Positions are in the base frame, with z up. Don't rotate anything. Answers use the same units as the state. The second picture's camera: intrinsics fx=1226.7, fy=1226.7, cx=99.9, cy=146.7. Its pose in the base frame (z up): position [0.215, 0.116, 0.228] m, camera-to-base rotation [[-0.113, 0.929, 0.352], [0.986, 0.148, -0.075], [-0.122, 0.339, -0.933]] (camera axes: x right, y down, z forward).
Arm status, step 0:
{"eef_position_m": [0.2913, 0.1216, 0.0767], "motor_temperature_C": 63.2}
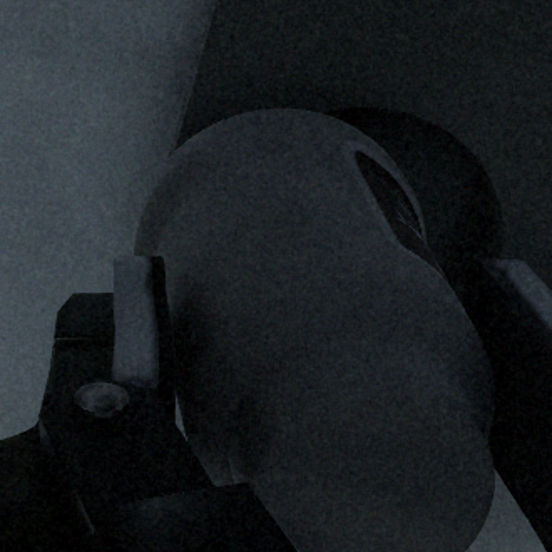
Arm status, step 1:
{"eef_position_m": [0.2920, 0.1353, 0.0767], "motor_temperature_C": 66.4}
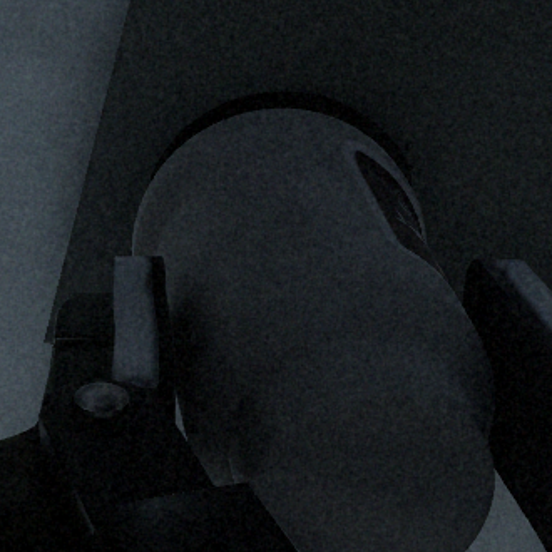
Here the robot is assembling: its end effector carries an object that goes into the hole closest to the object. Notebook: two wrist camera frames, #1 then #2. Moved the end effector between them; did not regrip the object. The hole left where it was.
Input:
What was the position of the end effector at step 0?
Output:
[0.2913, 0.1216, 0.0767]
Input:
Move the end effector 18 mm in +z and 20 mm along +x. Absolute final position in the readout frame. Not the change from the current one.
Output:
[0.3120, 0.1353, 0.0947]
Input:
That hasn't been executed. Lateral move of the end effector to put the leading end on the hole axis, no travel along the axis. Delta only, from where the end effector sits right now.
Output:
[0.0019, 0.0016, 0.0000]
